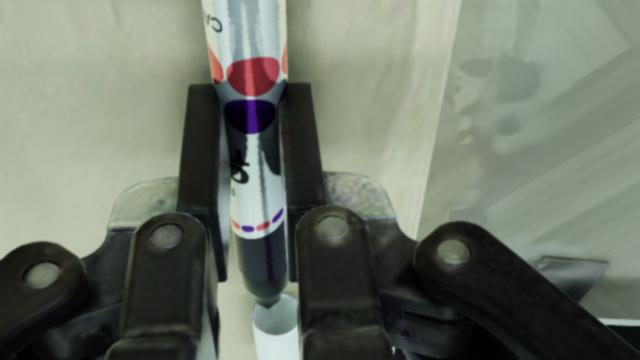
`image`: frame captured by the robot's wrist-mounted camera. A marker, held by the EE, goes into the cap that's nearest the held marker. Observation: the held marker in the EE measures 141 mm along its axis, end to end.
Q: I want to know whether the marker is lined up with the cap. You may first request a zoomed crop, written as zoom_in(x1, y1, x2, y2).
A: zoom_in(200, 220, 340, 360)
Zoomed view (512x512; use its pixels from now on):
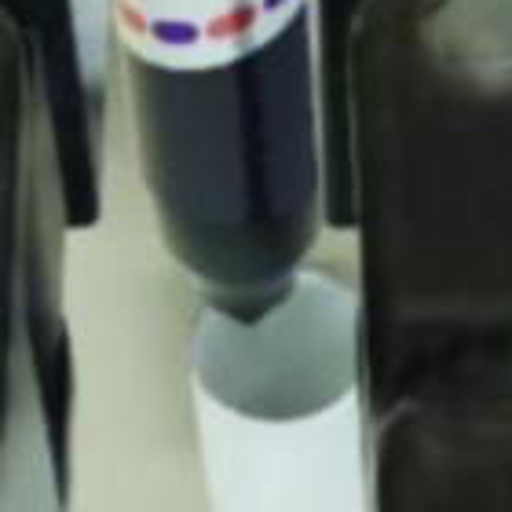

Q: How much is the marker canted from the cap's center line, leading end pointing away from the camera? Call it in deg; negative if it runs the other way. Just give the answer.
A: 1

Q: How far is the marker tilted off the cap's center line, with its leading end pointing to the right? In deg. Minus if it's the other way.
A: -1

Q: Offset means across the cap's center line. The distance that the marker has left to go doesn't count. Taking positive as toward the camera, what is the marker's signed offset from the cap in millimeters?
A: -2.0 mm

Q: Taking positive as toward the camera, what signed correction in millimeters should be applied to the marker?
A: +2.0 mm
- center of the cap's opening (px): (280, 343)
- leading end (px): (249, 318)
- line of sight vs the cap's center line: 34°
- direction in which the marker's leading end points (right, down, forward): [-0.01, 0.68, 0.73]
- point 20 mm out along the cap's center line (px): (268, 188)
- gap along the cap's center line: 0.9 mm
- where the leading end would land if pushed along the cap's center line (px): (249, 325)
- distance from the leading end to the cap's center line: 3.0 mm
